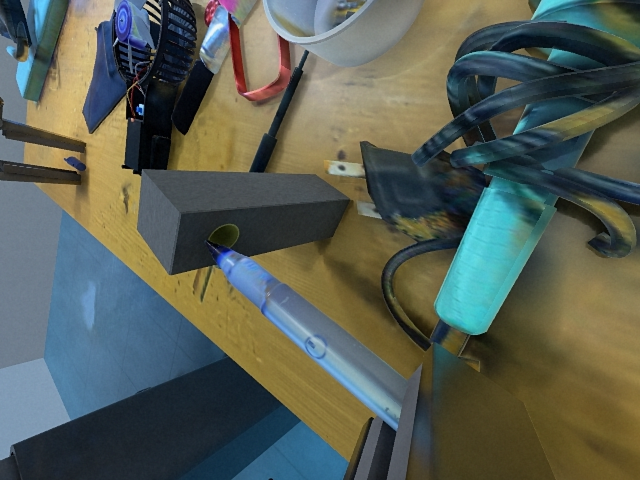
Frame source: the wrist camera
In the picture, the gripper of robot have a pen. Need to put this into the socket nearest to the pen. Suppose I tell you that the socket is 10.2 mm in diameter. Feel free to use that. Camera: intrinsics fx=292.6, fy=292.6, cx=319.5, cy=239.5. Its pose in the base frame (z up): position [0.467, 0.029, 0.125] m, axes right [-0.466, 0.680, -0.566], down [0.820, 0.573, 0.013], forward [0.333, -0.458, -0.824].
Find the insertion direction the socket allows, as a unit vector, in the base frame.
[0.00, -1.00, 0.00]
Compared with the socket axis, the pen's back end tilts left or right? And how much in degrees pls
7 degrees right
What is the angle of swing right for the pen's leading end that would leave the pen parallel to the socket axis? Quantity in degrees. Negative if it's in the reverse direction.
7
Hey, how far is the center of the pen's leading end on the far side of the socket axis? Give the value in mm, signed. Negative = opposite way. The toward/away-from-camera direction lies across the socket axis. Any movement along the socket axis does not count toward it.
-4.7
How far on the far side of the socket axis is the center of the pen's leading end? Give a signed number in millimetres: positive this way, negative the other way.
-4.7
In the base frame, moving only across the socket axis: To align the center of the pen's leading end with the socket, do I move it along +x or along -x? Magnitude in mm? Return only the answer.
0.6 mm -x
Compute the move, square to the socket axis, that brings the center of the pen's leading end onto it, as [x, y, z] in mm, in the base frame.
[-0.6, 0.0, -6.5]
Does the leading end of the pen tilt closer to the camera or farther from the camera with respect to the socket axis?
closer
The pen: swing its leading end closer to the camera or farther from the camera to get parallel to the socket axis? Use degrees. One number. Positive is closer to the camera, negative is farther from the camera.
-8
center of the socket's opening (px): (223, 238)
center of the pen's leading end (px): (205, 240)
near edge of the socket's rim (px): (216, 230)
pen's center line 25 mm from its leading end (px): (265, 290)
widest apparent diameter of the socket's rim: 33 px
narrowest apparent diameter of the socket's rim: 21 px
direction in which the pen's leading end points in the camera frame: [-0.78, -0.55, 0.31]
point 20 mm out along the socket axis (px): (260, 278)
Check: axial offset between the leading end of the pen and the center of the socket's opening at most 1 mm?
yes
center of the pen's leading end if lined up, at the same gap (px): (224, 238)
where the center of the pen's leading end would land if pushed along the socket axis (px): (204, 240)
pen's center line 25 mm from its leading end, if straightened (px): (253, 295)
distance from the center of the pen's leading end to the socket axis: 6.6 mm
